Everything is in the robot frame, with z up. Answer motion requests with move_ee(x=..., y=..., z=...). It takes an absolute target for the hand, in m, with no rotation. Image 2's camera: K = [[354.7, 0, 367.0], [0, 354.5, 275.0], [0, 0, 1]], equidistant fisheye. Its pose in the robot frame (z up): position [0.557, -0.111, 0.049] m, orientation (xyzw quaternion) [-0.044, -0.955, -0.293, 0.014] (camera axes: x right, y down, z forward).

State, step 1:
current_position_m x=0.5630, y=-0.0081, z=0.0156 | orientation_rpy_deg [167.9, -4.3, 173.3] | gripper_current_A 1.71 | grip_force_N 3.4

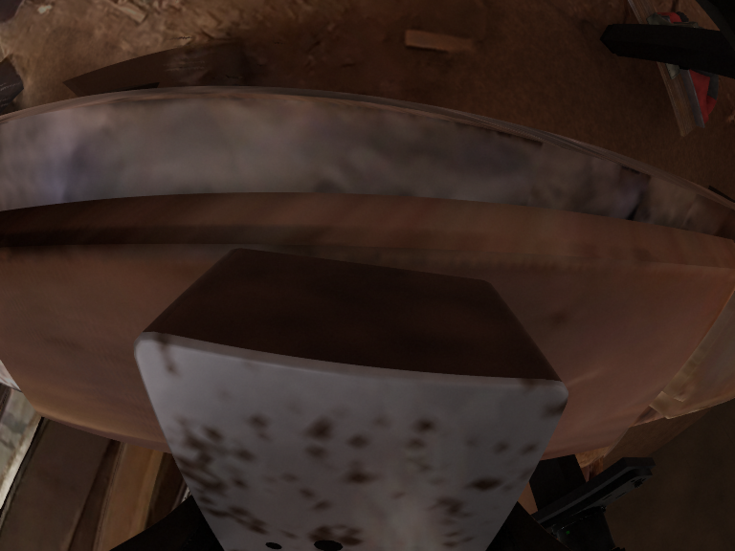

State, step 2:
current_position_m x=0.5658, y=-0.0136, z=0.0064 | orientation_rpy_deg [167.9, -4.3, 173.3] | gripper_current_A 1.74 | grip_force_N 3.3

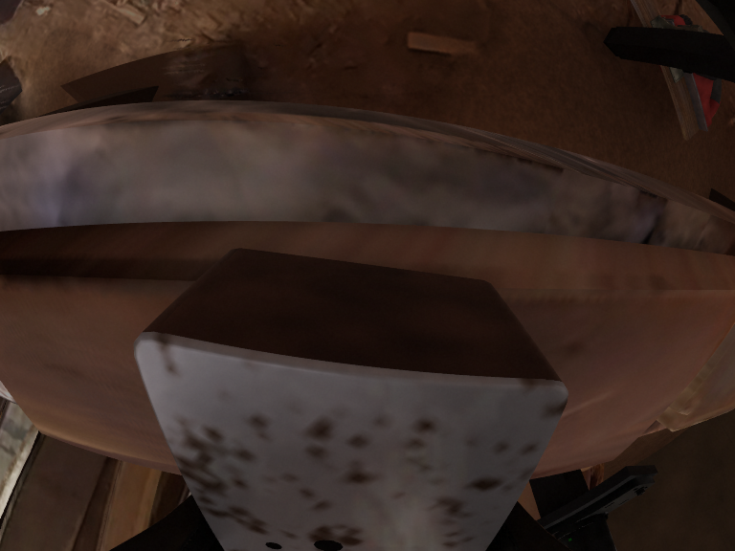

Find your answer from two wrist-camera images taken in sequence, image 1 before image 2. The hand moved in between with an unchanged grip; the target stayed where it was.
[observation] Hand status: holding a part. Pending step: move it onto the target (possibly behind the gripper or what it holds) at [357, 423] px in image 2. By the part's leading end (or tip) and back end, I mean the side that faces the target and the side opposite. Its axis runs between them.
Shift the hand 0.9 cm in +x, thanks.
move_ee(x=0.5748, y=-0.0136, z=0.0064)

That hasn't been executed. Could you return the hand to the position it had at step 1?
move_ee(x=0.5630, y=-0.0081, z=0.0156)

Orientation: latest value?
[167.9, -4.3, 173.3]
